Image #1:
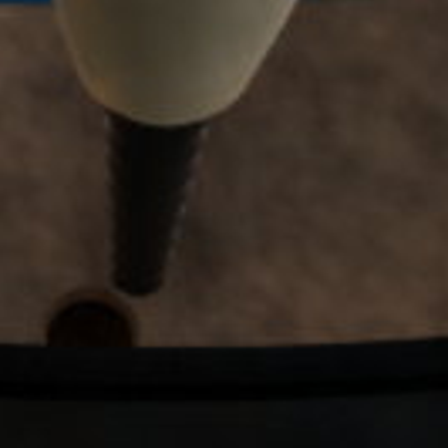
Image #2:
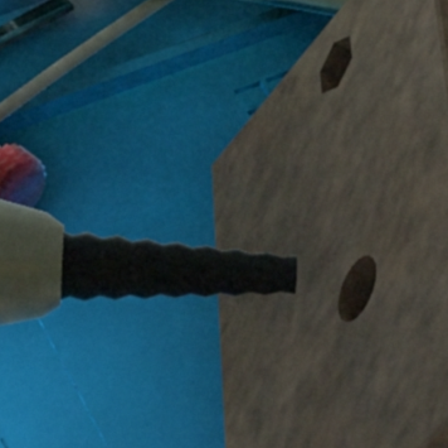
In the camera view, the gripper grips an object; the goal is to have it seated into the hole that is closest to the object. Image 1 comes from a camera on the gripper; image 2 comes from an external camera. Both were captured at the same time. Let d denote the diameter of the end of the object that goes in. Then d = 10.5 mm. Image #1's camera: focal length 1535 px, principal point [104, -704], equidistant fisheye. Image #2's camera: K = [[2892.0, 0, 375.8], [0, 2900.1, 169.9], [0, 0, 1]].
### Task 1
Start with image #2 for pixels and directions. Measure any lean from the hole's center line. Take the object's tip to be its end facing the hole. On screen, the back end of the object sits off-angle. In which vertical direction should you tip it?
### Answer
Up
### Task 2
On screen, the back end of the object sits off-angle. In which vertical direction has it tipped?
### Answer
Down
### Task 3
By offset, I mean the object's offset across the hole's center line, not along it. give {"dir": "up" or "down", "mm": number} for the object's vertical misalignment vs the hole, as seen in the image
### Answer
{"dir": "down", "mm": 1.5}
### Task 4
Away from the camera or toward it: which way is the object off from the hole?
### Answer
away
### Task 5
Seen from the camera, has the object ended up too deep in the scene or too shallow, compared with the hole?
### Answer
Too deep
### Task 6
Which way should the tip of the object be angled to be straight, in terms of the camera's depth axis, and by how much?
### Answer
Away from the camera, 21°
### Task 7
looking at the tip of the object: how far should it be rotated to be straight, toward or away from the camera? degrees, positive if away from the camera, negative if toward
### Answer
+21°
